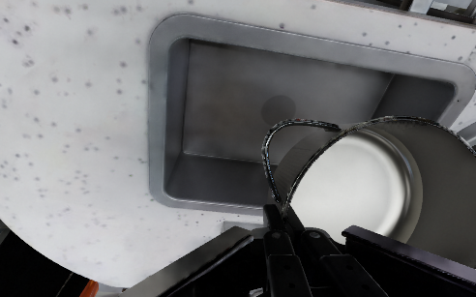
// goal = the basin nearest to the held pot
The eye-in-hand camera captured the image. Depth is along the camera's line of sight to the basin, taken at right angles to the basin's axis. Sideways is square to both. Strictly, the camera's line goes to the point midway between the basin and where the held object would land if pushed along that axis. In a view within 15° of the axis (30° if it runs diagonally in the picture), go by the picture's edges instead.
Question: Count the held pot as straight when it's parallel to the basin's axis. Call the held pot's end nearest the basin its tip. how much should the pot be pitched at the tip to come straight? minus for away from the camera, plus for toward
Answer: +24°

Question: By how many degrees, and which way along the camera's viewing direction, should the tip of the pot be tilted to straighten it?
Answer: 24° toward the camera

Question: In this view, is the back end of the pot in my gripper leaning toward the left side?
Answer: No

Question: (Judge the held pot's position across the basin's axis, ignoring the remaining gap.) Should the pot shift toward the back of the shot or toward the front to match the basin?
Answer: Toward the front

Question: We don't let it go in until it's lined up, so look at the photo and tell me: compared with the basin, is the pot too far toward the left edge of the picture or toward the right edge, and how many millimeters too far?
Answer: Toward the right edge, 18.1 mm

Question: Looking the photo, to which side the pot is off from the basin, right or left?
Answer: Right
